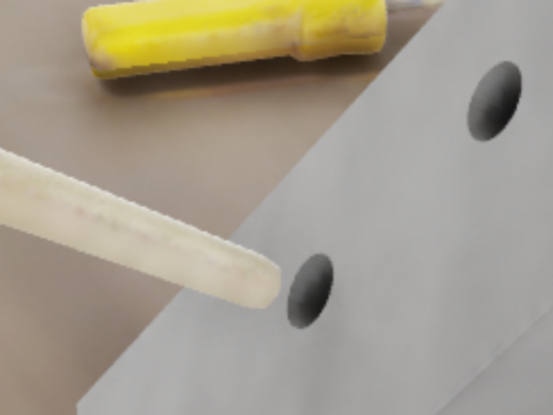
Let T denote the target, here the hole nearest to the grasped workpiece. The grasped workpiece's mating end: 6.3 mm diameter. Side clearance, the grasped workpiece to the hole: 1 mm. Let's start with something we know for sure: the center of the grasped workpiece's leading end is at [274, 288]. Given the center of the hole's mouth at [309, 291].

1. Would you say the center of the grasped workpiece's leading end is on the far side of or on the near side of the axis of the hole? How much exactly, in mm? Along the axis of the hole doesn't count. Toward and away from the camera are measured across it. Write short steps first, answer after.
Leading end at [274, 288], hole at [309, 291]
Gap along the axis ≈ 6.4 mm
Pushed straight in, it lands at [325, 308]
Its miss has a component of 20.6 px to the near side
Scale that way ≈ 4.73 px/mm
Offset = 20.6 / 4.73 = 4.4 mm
=> 4.4 mm to the near side
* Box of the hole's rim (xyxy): [287, 253, 333, 329]
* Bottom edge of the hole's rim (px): [295, 329]
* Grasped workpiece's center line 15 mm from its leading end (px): [148, 241]
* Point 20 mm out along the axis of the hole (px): [147, 229]
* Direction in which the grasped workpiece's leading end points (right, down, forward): [0.82, 0.34, 0.46]
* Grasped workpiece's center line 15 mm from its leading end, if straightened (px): [149, 242]
